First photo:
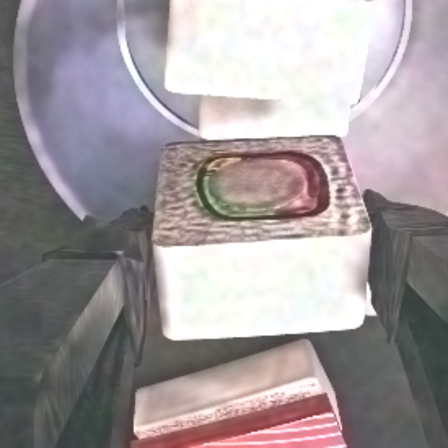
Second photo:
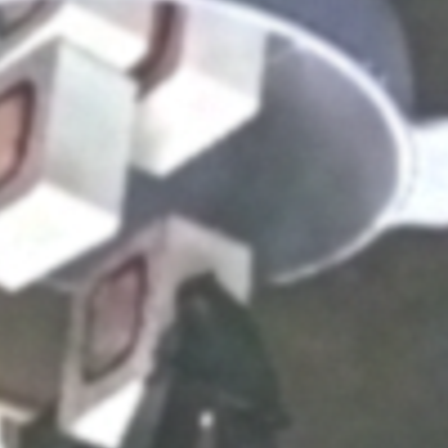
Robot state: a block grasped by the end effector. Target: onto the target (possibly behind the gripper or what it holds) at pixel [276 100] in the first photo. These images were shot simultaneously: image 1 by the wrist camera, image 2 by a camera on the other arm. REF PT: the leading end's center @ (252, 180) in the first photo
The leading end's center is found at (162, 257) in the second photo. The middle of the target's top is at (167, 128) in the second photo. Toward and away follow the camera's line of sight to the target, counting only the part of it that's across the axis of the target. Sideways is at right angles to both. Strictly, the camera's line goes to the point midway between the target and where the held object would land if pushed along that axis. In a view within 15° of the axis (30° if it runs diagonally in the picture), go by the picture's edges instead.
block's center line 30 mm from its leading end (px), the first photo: (263, 266)
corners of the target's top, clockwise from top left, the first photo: (200, 60), (353, 58), (347, 137), (202, 141)
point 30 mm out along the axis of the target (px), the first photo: (290, 164)
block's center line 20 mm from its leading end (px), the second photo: (154, 342)
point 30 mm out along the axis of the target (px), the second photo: (155, 252)
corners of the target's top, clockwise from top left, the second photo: (80, 144), (176, 72), (258, 111), (160, 180)
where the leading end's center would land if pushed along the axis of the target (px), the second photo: (173, 154)
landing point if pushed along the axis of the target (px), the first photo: (245, 125)

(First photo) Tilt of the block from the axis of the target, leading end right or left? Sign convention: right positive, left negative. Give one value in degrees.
0

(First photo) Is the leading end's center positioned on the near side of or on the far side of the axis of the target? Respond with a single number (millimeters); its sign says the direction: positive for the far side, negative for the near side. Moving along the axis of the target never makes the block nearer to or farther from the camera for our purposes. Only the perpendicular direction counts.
5

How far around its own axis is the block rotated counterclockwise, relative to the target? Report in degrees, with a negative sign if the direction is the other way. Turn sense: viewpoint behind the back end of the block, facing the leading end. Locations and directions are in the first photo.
1

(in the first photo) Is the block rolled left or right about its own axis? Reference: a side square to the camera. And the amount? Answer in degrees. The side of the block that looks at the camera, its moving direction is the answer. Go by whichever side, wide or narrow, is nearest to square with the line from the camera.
right, 5 deg
